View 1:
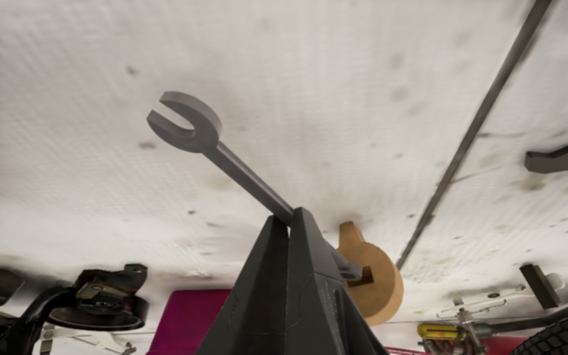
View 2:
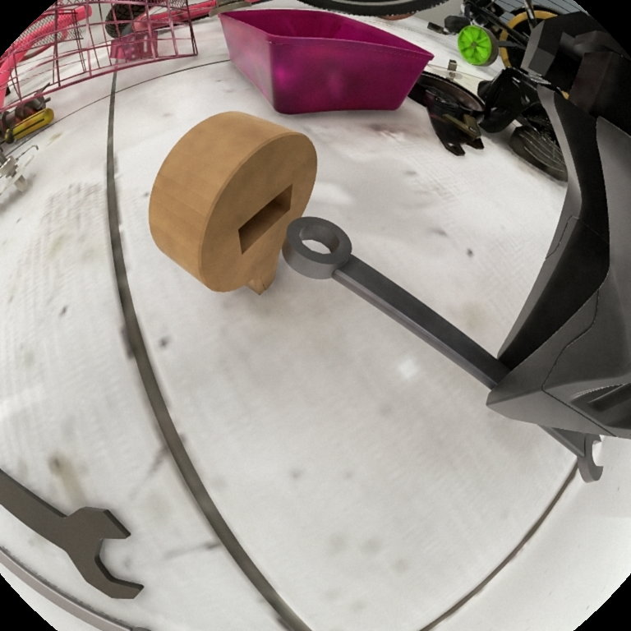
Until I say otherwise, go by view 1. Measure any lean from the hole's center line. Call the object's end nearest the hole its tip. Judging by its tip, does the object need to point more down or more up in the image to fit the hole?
up
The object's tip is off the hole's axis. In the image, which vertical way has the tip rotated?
Down
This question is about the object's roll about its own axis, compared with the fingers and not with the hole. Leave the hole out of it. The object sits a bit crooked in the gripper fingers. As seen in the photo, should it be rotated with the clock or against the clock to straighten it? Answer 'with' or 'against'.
against
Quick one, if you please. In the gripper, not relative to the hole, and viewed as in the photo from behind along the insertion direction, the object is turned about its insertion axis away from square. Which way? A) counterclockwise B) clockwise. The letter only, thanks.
B
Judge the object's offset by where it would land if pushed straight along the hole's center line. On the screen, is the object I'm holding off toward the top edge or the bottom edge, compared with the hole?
bottom
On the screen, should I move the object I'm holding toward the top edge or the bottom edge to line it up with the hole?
top
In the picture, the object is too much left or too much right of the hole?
Too much right
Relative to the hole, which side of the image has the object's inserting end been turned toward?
Right
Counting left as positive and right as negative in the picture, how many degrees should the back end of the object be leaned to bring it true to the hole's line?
-2°
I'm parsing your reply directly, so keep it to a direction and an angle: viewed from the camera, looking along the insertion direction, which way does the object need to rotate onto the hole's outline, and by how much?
counterclockwise 13°
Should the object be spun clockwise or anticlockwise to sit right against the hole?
anticlockwise
